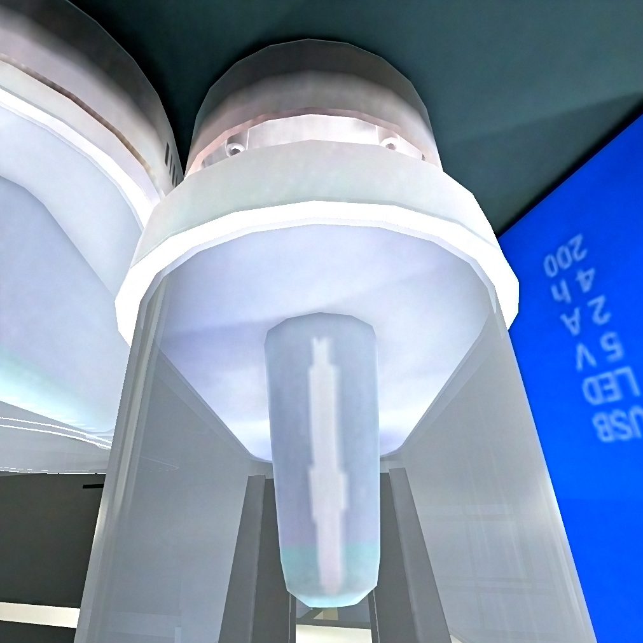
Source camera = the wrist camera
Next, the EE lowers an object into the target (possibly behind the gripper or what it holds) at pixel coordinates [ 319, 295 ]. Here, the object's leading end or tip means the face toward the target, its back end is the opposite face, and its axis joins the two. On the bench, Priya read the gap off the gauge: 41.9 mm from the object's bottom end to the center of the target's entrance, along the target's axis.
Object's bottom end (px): [322, 372]
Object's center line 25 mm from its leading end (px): [325, 446]
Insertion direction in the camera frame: [-0.04, -0.92, 0.40]
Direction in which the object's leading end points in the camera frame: [-0.05, -0.86, 0.50]
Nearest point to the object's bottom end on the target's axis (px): [322, 388]
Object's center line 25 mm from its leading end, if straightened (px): [325, 448]
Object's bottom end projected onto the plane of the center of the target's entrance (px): [318, 269]

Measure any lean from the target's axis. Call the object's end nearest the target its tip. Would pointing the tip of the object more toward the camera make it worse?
No

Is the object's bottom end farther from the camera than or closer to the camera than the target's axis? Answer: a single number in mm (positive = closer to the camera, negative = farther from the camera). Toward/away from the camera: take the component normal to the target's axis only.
22.1

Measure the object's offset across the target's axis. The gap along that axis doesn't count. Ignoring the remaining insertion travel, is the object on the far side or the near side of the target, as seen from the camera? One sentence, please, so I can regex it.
It is on the near side.

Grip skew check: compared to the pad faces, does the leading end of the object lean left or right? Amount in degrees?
0 degrees

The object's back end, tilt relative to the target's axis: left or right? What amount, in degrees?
1 degree right
